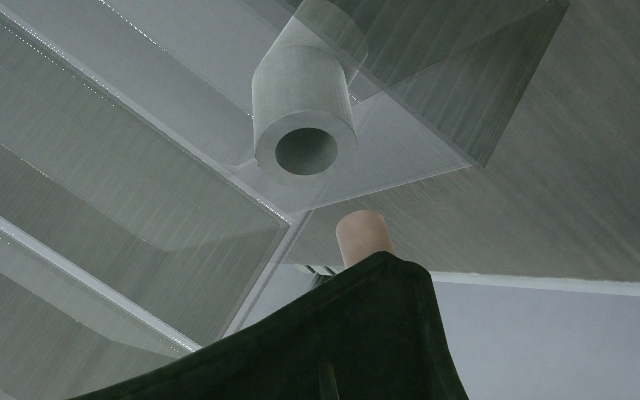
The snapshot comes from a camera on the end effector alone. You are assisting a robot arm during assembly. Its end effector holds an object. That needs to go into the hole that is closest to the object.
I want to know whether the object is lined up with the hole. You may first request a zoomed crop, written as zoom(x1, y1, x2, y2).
zoom(220, 60, 490, 330)
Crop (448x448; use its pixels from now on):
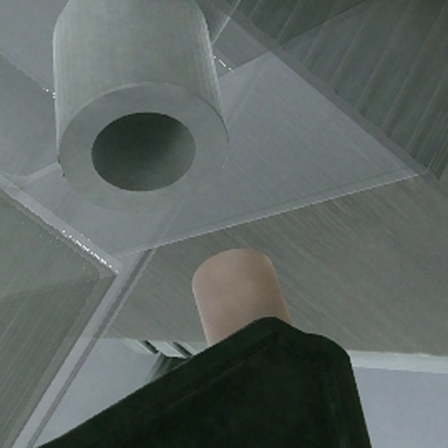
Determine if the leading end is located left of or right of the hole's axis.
Right
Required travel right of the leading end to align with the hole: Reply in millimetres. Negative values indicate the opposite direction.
-10.7
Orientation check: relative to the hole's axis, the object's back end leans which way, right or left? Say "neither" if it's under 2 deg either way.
Right
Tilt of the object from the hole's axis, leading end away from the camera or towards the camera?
Towards
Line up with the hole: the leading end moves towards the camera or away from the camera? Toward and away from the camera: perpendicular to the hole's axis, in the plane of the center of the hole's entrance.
Towards
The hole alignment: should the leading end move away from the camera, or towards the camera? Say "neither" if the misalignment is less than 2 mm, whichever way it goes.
neither
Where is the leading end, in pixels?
[232, 277]
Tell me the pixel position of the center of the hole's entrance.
[143, 153]
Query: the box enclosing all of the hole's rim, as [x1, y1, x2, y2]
[91, 112, 195, 191]
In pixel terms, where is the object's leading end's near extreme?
[229, 249]
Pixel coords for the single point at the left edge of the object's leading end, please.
[191, 286]
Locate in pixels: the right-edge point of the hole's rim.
[195, 145]
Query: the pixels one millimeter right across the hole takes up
6.2
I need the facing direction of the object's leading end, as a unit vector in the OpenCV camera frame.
[-0.19, -0.72, 0.67]
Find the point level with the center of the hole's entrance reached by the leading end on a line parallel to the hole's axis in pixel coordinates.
[210, 149]
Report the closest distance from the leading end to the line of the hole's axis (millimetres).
10.8 mm
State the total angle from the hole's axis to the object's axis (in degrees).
6.5 deg
